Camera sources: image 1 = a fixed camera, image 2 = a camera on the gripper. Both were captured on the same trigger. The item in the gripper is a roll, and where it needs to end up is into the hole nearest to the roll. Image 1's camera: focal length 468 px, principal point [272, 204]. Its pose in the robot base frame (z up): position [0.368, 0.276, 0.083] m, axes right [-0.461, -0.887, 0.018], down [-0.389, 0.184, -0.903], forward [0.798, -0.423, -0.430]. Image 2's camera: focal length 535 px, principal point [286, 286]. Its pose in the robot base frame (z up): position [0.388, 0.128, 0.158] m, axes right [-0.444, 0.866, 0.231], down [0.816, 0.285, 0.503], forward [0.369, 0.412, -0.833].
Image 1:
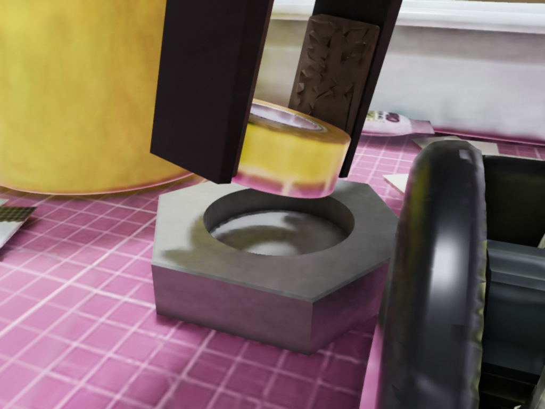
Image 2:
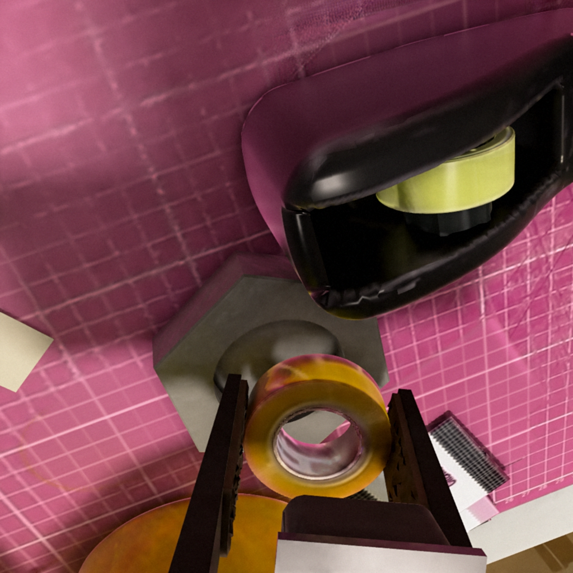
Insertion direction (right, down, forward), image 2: [-0.23, -0.50, 0.83]
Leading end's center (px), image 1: [259, 167]

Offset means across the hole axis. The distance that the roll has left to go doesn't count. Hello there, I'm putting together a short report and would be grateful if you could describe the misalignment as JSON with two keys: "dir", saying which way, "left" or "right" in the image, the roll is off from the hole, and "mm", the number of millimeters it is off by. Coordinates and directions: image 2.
{"dir": "right", "mm": 6.6}

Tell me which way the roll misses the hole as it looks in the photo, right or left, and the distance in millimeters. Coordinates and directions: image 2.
Right, 6.6 millimeters

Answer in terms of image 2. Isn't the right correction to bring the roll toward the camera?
Yes

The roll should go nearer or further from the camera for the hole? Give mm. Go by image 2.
Nearer, 4.3 mm.
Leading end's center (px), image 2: [315, 413]
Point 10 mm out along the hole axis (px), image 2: [287, 394]
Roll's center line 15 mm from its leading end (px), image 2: [317, 443]
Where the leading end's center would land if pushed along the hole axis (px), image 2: [301, 377]
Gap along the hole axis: 18.1 mm
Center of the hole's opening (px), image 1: [278, 215]
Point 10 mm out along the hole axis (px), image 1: [279, 186]
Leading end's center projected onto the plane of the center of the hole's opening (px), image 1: [258, 222]
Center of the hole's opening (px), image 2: [280, 375]
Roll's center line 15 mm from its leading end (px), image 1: [273, 117]

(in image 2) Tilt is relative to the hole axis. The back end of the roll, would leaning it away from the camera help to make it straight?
Yes

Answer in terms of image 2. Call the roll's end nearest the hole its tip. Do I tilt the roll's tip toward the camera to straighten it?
Yes.
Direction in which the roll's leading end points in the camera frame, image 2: [0.01, -0.38, 0.92]
